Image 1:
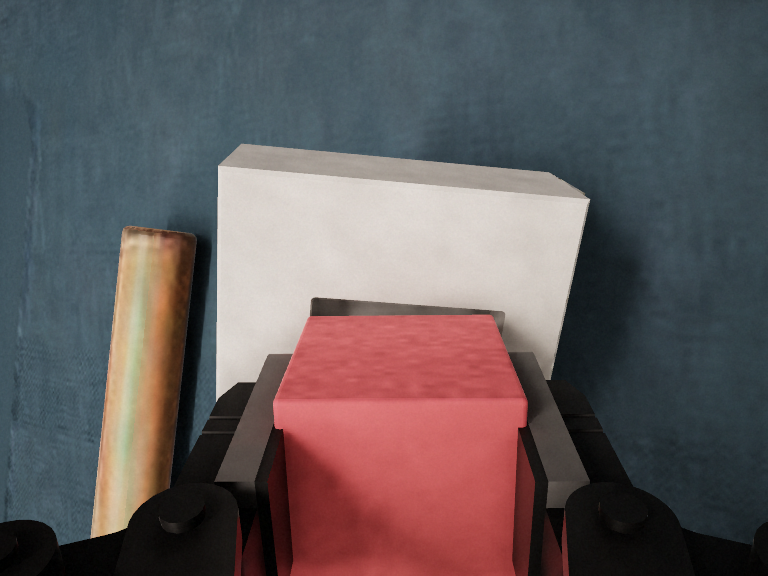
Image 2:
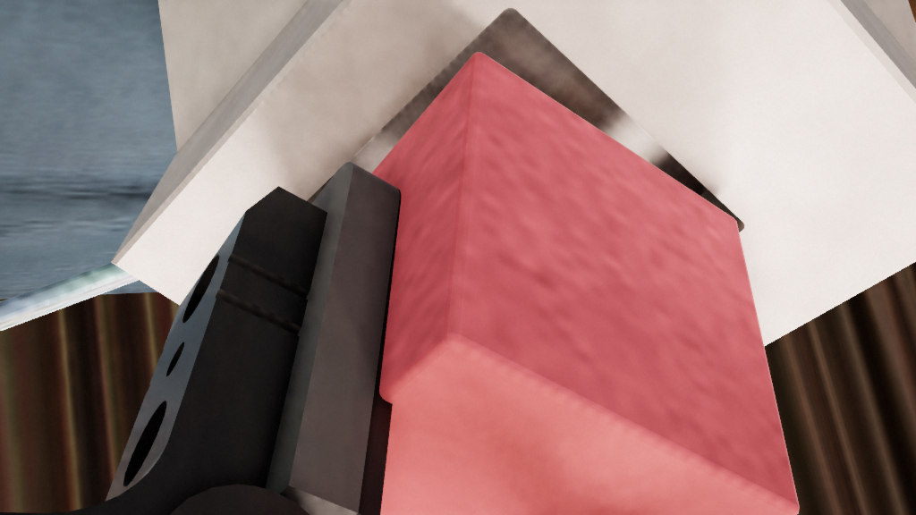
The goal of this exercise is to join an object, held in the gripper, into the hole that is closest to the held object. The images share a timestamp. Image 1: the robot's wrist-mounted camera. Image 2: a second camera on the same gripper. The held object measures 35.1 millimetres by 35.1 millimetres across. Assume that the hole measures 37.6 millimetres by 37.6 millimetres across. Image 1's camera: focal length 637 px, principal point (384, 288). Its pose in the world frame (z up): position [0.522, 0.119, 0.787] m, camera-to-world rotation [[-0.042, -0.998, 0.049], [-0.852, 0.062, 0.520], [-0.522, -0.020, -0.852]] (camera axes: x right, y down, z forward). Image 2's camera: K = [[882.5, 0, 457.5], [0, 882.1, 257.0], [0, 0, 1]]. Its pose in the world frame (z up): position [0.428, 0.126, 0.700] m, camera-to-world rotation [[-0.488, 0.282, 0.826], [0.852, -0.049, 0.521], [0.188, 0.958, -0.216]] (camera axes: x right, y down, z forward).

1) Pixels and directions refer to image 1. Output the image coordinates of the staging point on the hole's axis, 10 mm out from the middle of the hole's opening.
(402, 417)
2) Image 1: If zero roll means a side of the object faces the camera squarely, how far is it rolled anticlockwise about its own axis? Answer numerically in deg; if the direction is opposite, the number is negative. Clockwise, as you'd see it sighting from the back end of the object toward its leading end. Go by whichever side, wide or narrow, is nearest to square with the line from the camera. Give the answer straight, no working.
0
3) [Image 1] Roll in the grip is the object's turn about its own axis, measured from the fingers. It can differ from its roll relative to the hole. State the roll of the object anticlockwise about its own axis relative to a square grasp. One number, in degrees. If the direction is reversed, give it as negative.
0
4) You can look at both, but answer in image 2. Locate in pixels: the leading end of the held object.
(511, 235)
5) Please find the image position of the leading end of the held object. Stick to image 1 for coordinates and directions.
(400, 398)
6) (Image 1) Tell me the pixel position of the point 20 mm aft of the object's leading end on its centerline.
(400, 453)
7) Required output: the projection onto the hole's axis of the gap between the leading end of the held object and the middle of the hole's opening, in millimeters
3
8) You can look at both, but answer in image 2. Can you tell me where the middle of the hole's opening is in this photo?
(512, 222)
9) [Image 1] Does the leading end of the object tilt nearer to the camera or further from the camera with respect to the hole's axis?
Further
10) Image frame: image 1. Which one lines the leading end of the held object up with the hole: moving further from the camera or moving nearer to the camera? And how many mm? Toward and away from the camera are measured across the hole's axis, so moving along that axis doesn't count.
0 mm
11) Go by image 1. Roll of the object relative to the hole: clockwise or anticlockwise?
Anticlockwise
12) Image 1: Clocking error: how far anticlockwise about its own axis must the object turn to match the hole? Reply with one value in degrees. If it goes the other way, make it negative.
-7
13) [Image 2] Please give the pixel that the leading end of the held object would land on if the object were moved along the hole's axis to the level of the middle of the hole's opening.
(512, 220)
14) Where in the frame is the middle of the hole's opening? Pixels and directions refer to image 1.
(399, 390)
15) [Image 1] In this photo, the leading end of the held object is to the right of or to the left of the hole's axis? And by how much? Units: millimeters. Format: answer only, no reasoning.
0 mm
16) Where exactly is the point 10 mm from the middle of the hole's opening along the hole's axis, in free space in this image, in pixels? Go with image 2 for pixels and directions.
(508, 279)
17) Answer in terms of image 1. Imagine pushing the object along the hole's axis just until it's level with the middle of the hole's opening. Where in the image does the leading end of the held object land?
(399, 391)
